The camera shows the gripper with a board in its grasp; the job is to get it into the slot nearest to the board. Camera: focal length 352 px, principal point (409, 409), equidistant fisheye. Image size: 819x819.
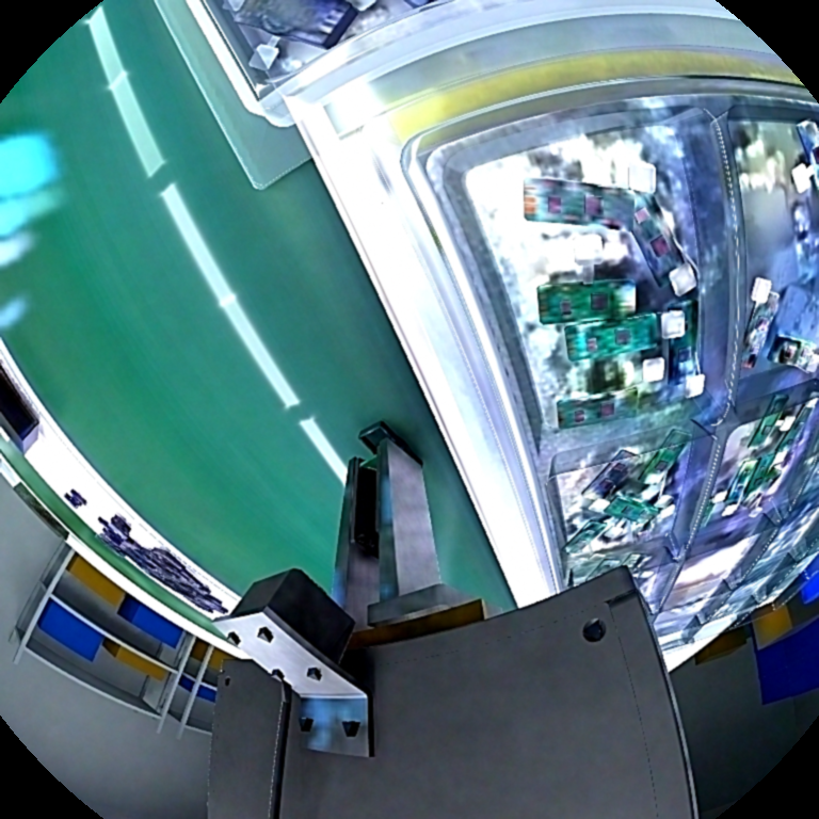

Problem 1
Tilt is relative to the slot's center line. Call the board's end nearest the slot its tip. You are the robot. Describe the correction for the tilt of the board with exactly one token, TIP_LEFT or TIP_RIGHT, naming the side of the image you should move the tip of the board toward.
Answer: TIP_RIGHT

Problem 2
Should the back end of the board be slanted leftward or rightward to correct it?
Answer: It should be slanted leftward.

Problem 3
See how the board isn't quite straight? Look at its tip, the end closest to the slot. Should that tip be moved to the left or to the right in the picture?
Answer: Right

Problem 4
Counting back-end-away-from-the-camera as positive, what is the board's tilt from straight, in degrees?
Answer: 13 degrees

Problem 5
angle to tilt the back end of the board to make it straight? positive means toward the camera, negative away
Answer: +13°

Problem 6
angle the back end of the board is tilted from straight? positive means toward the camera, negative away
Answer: -13°
